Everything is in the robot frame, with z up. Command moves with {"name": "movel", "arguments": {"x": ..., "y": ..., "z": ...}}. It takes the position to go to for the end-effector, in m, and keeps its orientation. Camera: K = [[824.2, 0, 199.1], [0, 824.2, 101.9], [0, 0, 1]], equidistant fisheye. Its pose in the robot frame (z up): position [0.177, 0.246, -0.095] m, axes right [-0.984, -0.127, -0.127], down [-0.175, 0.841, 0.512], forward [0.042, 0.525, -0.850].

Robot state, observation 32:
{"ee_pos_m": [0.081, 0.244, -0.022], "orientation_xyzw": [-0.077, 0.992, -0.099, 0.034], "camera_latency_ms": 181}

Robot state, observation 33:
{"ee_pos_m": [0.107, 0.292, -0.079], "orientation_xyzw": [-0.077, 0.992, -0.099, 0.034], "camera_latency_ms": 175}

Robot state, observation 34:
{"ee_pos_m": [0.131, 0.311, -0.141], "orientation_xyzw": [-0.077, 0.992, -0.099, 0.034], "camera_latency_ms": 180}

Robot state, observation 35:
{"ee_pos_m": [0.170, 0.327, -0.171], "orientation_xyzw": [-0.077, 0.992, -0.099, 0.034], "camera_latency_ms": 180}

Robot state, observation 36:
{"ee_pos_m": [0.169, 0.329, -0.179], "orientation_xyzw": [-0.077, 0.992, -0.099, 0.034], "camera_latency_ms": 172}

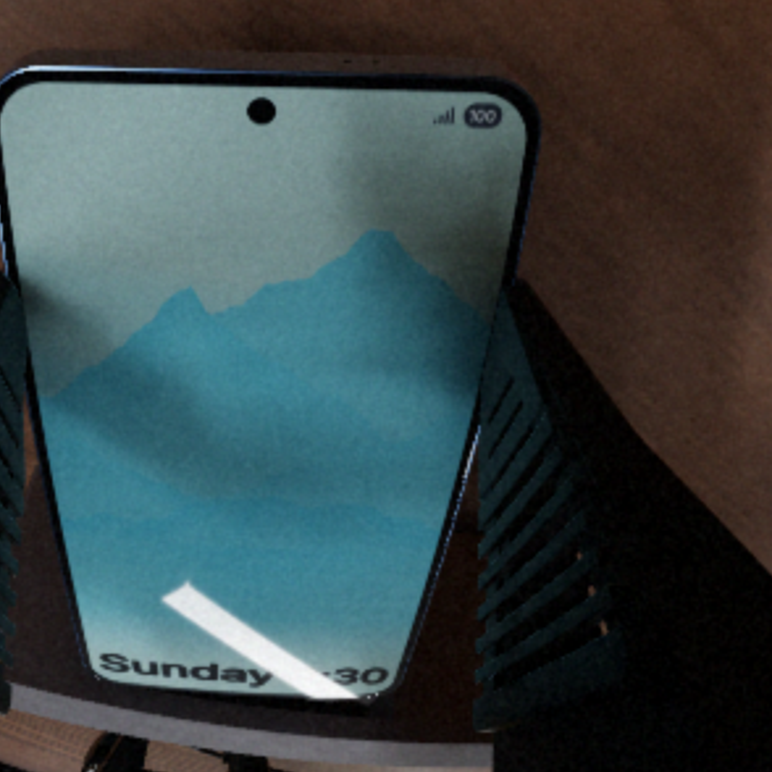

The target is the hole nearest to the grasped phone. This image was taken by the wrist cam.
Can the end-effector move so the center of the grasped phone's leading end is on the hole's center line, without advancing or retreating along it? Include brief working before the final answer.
Now at [0.169, 0.329, -0.179]
Move by [-0.002, 0.000, -0.002]
x: 0.169 - 0.002 = 0.167
y: 0.329 + 0.000 = 0.329
z: -0.179 - 0.002 = -0.181
Answer: {"name": "movel", "arguments": {"x": 0.167, "y": 0.329, "z": -0.181}}
